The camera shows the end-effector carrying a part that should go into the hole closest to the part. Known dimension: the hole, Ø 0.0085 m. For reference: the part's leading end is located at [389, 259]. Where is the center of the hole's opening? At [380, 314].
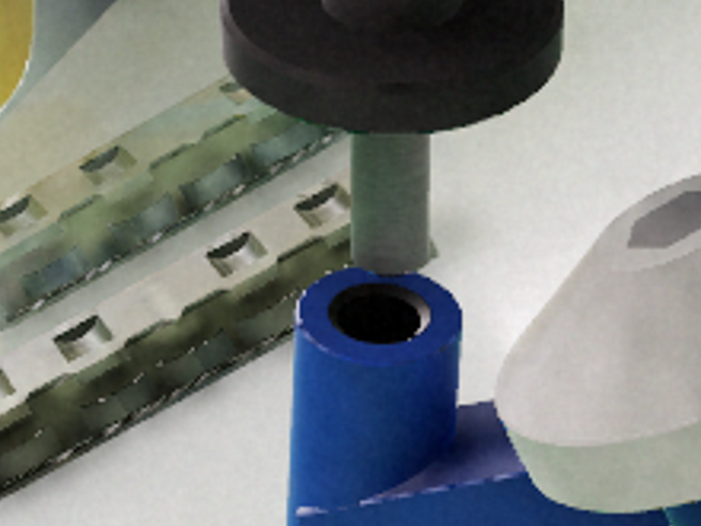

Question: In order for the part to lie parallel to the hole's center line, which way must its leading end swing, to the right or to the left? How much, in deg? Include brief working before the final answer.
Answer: Leading end at [389, 259]
20 mm back along its center line: [391, 92]
If it were straight, that would be at [394, 95]
The difference has a component of 3.1 px to the left
At about 10.03 px/mm, that's 3.1 / 10.03 = 0.3 mm
Its back end leans asin(0.3 / 20) = 1° that way, so its leading end points to the right
So: 1° left
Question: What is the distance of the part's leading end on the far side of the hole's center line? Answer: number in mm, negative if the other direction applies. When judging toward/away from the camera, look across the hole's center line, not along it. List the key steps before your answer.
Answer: Leading end at [389, 259], hole at [380, 314]
Gap along the axis ≈ 3.1 mm
Pushed straight in, it lands at [388, 284]
Its miss has a component of 30.3 px further from the camera
Scale that way ≈ 5.75 px/mm
Offset = 30.3 / 5.75 = 5.3 mm
So: 5.3
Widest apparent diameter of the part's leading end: 78 px
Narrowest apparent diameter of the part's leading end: 43 px
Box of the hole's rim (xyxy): [337, 289, 423, 339]
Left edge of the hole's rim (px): [336, 313]
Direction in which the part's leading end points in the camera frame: [0.00, 0.84, 0.54]
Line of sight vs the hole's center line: 54°
